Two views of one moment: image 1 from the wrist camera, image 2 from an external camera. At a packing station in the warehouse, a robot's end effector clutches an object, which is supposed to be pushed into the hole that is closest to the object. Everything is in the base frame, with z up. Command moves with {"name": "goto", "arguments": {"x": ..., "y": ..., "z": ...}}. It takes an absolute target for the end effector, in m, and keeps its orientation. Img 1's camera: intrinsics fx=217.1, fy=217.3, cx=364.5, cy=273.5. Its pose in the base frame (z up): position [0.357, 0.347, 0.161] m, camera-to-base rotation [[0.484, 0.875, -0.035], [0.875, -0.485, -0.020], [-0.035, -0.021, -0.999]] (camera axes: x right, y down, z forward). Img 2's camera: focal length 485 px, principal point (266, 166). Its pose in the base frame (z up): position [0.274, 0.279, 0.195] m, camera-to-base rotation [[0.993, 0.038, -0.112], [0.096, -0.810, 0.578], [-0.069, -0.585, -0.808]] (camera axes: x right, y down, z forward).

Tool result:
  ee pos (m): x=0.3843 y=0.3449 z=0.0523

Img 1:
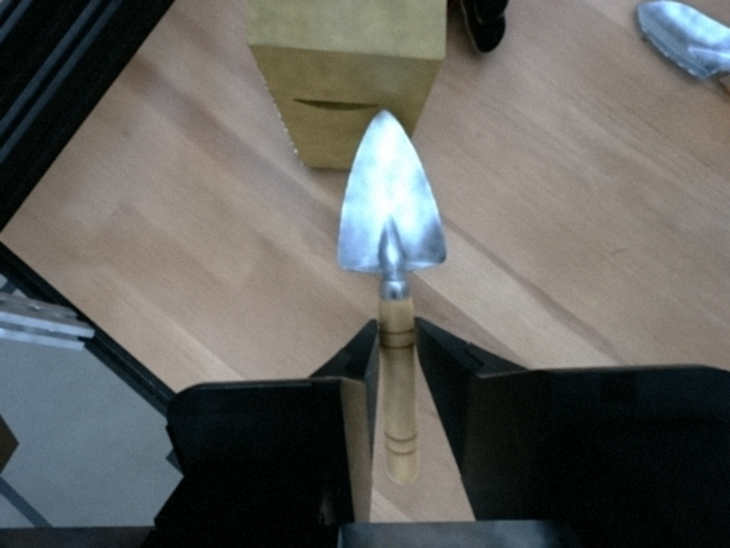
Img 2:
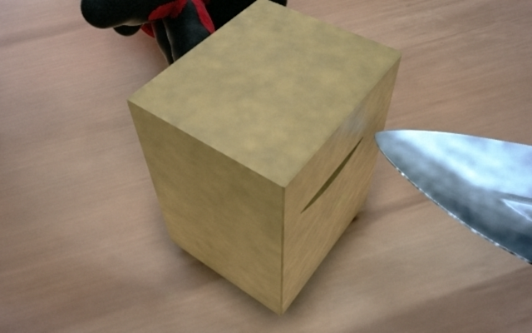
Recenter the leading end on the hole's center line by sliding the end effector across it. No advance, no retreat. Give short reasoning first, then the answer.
Now at x=0.3843 y=0.3449 z=0.0523
Move by x=-0.0112 y=-0.0190 z=-0.0017
x: 0.3843 - 0.0112 = 0.3731
y: 0.3449 - 0.0190 = 0.3259
z: 0.0523 - 0.0017 = 0.0506
=> {"name": "goto", "arguments": {"x": 0.3731, "y": 0.3259, "z": 0.0506}}
